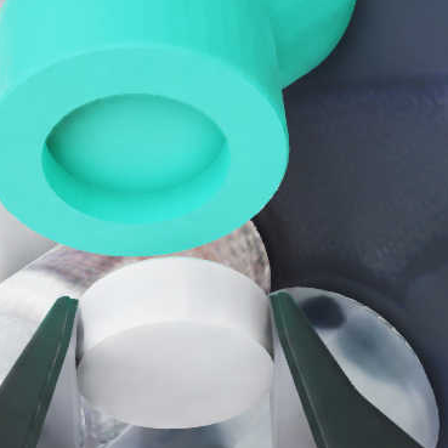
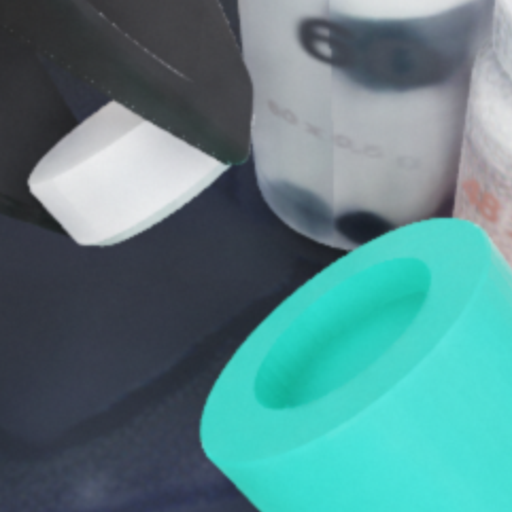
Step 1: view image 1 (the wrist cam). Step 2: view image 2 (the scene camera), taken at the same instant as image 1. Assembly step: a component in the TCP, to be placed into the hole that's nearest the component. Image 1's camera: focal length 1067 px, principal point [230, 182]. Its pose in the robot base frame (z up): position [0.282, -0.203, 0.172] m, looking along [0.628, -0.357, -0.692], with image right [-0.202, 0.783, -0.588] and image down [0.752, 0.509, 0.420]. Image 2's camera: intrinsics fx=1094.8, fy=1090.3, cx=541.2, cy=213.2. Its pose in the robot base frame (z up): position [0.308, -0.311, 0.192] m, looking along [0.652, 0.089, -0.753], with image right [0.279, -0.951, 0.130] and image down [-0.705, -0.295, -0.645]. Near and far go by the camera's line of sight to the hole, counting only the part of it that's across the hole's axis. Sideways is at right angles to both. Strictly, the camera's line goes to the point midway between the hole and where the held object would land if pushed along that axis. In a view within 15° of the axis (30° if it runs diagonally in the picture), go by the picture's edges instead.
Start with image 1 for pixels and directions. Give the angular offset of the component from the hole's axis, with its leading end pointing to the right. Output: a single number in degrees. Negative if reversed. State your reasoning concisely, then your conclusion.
Leading end at [173, 310]
10 mm back along its center line: [175, 373]
If it were straight, that would be at [176, 373]
The difference has a component of 1.3 px to the left
At about 7.6 px/mm, that's 1.3 / 7.6 = 0.2 mm
Its rear end leans asin(0.2 / 10) = 1° that way, so its leading end points to the right
So: 1
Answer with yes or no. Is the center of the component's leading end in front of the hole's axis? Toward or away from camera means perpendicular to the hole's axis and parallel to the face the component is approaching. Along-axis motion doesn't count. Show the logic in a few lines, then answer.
Image 1: leading end at [173, 310], hole at [136, 162]
Image 2: leading end at [173, 184], hole at [341, 329]
Let g be the gap along the axis, d the offset away from image 1's camera, and s the offset to the right in image 1
s ≈ 4.8 mm
In image 1 it looks 20.5 mm out along the axis: 0.73 g + 0.69 d - 0.01 s = 20.5
In image 2 it looks -4.7 mm across the axis (right is positive): 0.67 d - 0.75 s = -4.7
Solving: g = 29.7 mm, d = -1.6 mm
So: Yes
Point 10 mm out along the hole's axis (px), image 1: [137, 210]
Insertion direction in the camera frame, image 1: [-0.07, -0.74, 0.67]
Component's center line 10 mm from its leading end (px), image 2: [122, 122]
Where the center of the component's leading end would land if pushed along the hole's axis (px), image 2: [311, 346]
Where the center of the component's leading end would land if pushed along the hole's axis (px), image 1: [166, 154]
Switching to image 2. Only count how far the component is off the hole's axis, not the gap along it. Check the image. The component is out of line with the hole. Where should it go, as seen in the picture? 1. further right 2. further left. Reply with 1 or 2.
1
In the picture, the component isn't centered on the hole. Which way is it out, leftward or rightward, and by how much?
Leftward, 4.7 mm
